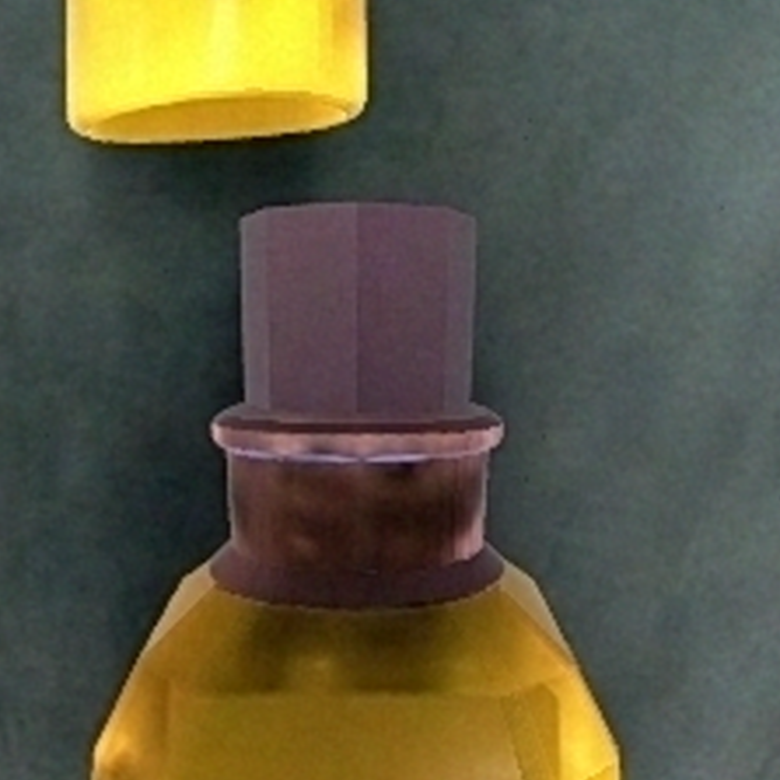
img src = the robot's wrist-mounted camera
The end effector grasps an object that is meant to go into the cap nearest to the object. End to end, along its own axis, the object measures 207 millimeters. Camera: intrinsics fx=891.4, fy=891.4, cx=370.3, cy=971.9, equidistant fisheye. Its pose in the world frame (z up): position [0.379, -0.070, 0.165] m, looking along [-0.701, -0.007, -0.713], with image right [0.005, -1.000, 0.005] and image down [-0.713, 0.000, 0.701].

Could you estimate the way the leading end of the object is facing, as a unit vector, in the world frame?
[1.00, 0.00, -0.02]
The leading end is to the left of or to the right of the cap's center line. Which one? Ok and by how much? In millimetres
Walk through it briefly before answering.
Leading end at (358, 212), cap at (216, 120)
Gap along the axis ≈ 11.3 mm
Pushed straight in, it lands at (358, 116)
Its miss has a component of 142.0 px right
Scale that way ≈ 10.01 px/mm
Offset = 142.0 / 10.01 = 14.2 mm
=> 14.2 mm right
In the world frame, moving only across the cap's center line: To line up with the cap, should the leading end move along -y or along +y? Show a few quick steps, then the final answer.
Move right ≈ -14.2 mm, along [0.00, -1.00, -0.08]
Move to the far side ≈ -0.6 mm, along [0.00, 0.08, -1.00]
y: -14.2 × -1.0 + -0.6 × 0.08 = 14.2 mm
=> +y
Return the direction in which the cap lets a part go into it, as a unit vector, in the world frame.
[1.00, 0.00, 0.00]
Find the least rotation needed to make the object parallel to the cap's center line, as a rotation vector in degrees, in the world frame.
[0, -1, 0]
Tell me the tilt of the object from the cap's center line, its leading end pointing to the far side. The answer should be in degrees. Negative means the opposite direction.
1
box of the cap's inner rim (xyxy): [89, 96, 344, 141]
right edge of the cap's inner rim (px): (346, 115)
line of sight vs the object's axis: 85°
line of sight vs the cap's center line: 79°
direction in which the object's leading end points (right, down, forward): [0.01, -0.73, -0.69]
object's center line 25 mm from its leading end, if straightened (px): (358, 427)
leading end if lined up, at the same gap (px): (219, 217)
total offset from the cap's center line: 14.2 mm
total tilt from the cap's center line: 1°
